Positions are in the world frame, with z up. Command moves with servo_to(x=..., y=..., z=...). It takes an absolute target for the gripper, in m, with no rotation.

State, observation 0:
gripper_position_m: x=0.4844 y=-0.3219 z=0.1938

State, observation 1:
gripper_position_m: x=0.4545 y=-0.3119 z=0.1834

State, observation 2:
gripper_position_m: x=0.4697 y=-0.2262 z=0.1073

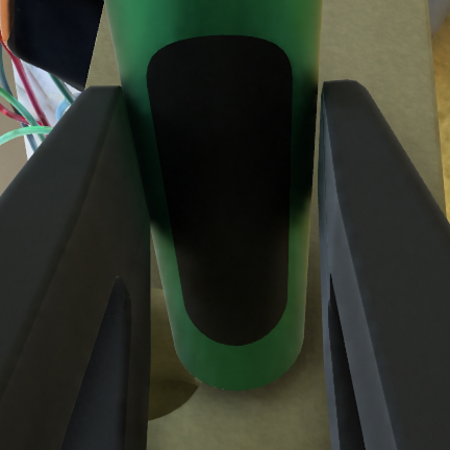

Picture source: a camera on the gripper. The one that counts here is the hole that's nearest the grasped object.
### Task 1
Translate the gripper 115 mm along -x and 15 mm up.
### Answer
servo_to(x=0.3547, y=-0.2262, z=0.1223)
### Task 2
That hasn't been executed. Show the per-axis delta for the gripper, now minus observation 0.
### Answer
x=-0.0147 y=0.0957 z=-0.0865
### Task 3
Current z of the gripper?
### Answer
0.1073 m
